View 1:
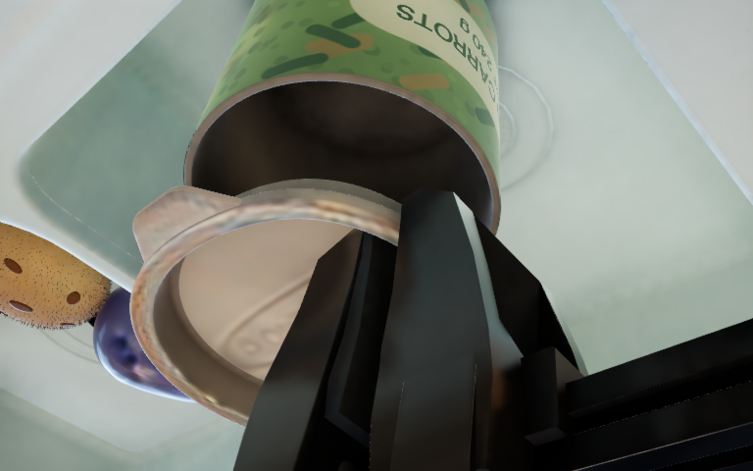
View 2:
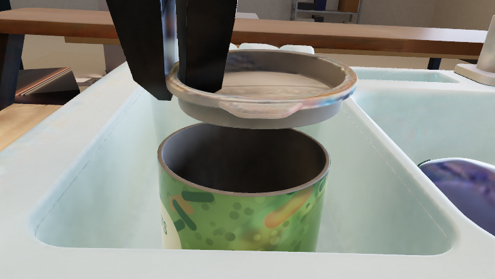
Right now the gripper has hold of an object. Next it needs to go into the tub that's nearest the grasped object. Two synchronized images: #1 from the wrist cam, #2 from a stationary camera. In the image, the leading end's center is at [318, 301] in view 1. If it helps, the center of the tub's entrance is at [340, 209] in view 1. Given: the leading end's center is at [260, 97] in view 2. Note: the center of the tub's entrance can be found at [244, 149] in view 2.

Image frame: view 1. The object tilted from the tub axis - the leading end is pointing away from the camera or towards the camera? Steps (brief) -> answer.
If it were straight, the object would be seen about 52° from end-on
It's seen about 48° from end-on
Its tail end leans 52 - 48 = 4° towards the camera, so its leading end points away from the camera
So: Away
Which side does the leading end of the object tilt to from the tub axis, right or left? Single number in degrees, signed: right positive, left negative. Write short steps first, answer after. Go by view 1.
Leading end at [318, 301]
10 mm back along its center line: [309, 343]
If it were straight, that would be at [309, 345]
The difference has a component of 0.8 px left
At about 5.76 px/mm, that's 0.8 / 5.76 = 0.1 mm
Its tail end leans asin(0.1 / 10) = 1° that way, so its leading end points right
So: +1
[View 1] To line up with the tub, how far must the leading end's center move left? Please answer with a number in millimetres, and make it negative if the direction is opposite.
-0.5
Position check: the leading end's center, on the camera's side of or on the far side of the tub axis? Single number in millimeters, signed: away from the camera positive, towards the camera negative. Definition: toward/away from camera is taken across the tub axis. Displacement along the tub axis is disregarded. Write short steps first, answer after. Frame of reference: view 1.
View 1: leading end at [318, 301], tub at [340, 209]
View 2: leading end at [260, 97], tub at [244, 149]
Let g be the gap along the axis, d the offset away from view 1's camera, and s the offset to the right in view 1
s ≈ -0.5 mm
In view 1 it looks 17.3 mm out along the axis: 0.7 g + 0.71 d = 17.3
In view 2 it looks 4.6 mm across the axis (right is positive): 0.77 d - 0.64 s = 4.6
Solving: g = 19.1 mm, d = 5.6 mm
So: +5.6
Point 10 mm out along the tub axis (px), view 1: [332, 246]
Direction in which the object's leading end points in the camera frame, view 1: [0.11, -0.66, 0.74]
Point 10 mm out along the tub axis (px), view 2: [245, 123]
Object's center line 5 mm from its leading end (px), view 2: [260, 83]
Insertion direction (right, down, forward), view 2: [-0.05, 0.91, 0.41]
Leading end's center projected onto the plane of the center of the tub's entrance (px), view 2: [256, 145]
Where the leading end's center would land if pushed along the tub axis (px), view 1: [334, 228]
